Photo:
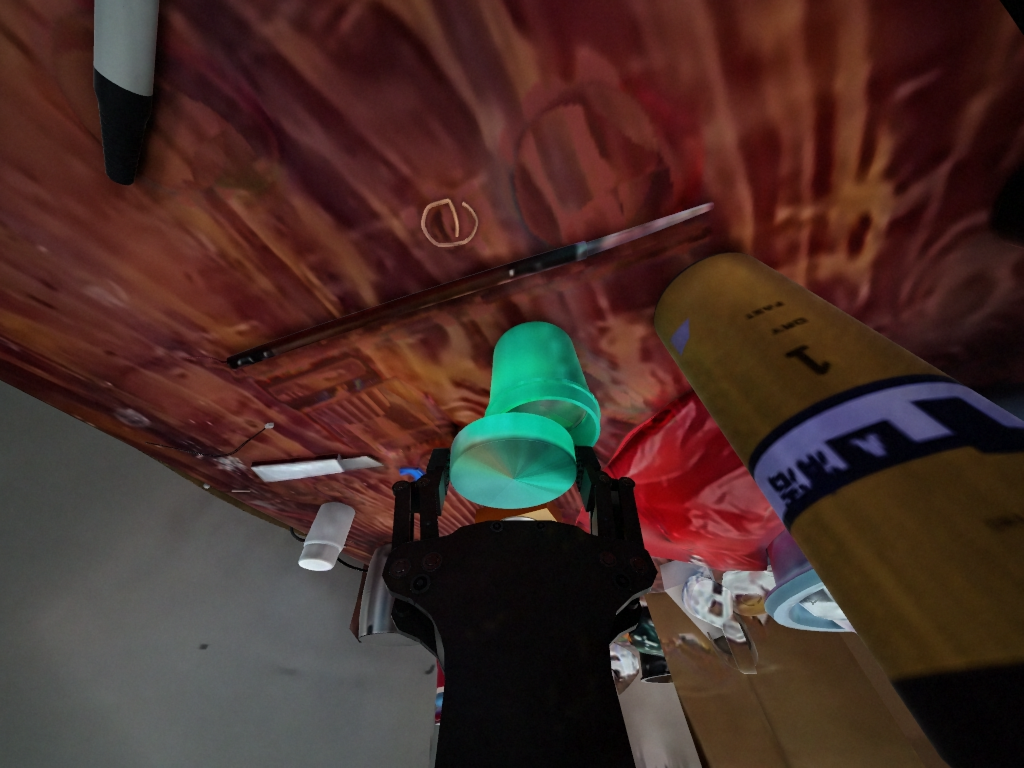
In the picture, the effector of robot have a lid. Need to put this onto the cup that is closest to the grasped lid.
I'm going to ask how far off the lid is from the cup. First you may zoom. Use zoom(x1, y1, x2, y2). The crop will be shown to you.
zoom(360, 240, 690, 570)
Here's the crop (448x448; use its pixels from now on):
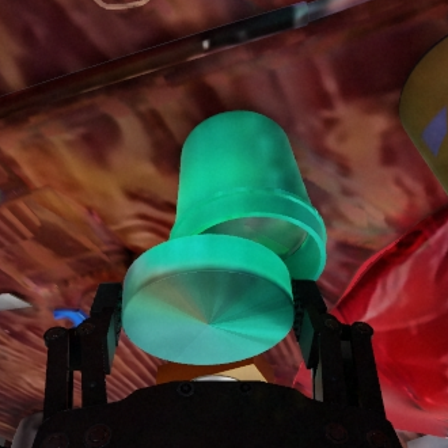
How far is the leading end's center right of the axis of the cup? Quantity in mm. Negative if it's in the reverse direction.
-17.4
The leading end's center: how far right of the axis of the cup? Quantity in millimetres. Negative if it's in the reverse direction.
-17.4
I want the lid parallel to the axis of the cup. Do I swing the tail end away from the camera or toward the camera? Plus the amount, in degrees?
Toward, 1°
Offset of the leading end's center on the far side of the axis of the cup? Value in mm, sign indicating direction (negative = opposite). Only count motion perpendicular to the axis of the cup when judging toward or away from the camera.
8.4
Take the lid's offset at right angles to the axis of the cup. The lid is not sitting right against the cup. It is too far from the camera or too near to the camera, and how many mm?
Too far from the camera, by 8.4 mm.
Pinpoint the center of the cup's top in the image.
(249, 266)
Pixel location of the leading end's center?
(207, 290)
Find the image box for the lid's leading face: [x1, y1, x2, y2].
[123, 234, 290, 333]
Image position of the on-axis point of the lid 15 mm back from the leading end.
(208, 323)
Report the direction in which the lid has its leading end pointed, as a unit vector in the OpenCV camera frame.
[-0.03, -0.67, 0.74]
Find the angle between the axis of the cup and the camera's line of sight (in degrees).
52°
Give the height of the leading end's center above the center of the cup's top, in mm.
3.5 mm
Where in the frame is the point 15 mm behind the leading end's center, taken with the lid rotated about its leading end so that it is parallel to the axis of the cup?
(208, 323)
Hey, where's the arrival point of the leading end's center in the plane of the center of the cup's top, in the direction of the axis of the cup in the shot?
(206, 283)
